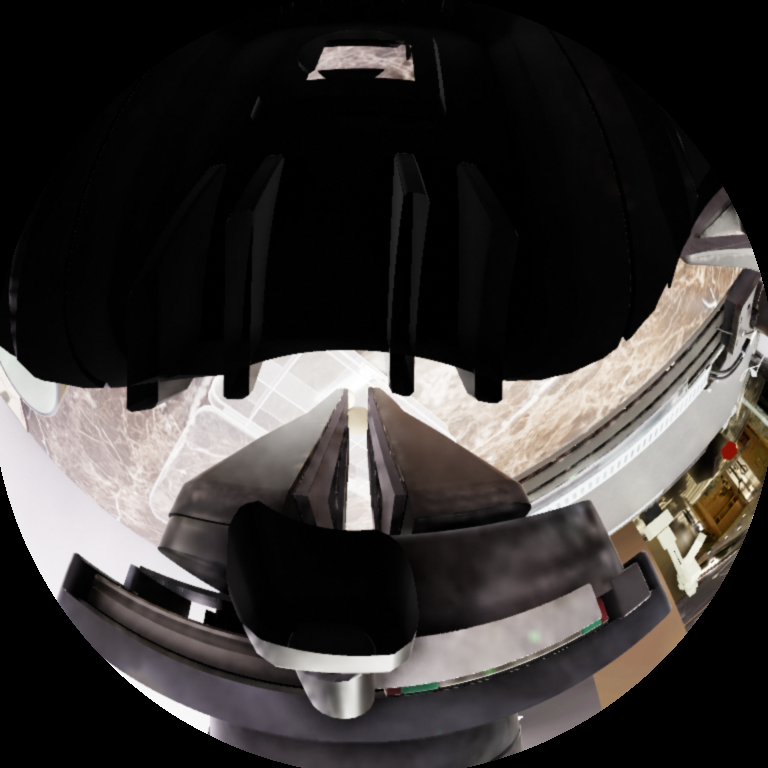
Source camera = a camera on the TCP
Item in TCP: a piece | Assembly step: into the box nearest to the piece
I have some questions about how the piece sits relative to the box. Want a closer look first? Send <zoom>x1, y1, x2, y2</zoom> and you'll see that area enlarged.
<zoom>300, 310, 450, 460</zoom>
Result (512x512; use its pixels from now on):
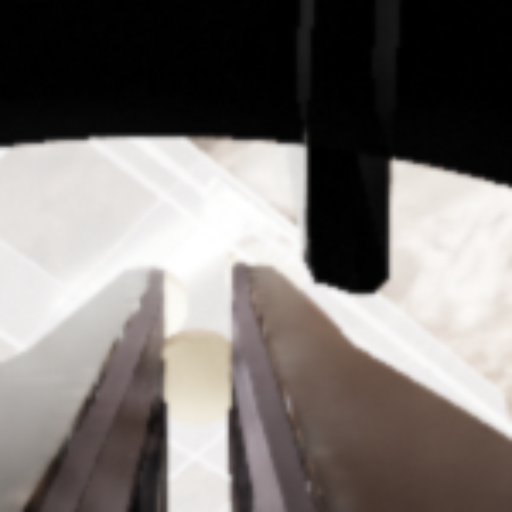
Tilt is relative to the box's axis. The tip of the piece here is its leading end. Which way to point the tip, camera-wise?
Toward the camera.
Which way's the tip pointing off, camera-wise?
Away from the camera.
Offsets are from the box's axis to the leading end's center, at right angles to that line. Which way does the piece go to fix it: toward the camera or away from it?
Away from the camera, 4 mm.
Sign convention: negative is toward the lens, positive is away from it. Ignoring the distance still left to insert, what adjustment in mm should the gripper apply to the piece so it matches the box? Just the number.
4
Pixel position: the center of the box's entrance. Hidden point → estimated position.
(198, 352)
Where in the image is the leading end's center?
(197, 367)
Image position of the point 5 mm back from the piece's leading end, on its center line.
(197, 385)
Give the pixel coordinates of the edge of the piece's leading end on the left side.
(150, 366)
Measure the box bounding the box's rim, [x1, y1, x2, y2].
[61, 229, 339, 454]
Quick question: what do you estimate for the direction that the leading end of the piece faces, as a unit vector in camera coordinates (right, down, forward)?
[-0.07, -0.33, 0.94]
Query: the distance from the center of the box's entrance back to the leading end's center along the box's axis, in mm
9
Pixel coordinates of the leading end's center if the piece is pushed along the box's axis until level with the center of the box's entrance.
(198, 325)
